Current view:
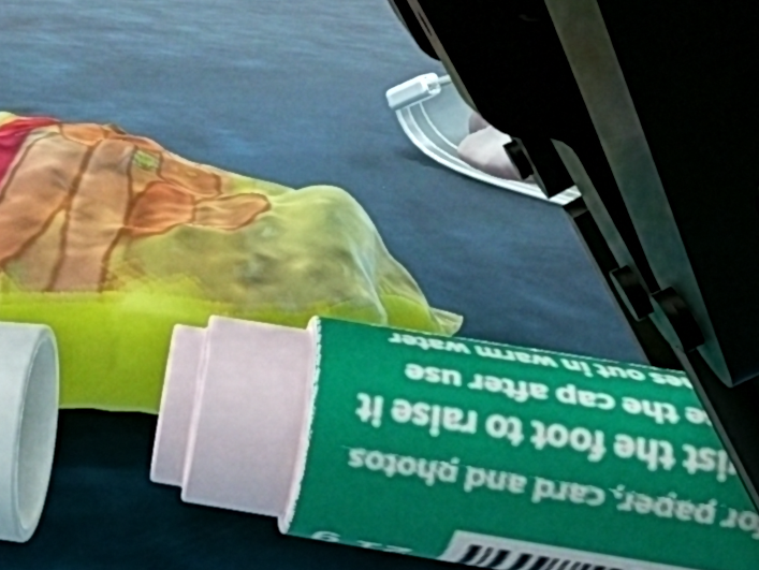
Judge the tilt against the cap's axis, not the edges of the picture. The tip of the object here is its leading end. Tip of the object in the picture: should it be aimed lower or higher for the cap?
lower
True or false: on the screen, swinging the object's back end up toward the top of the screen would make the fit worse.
False
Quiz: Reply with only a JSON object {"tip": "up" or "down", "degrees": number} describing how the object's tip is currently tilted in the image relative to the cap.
{"tip": "up", "degrees": 3}
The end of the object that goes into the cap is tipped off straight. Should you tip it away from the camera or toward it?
away
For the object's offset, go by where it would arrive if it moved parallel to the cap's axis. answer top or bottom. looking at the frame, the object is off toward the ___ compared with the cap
top
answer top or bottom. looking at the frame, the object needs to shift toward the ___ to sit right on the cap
bottom
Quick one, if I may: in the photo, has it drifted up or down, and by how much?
Up, 5.2 mm
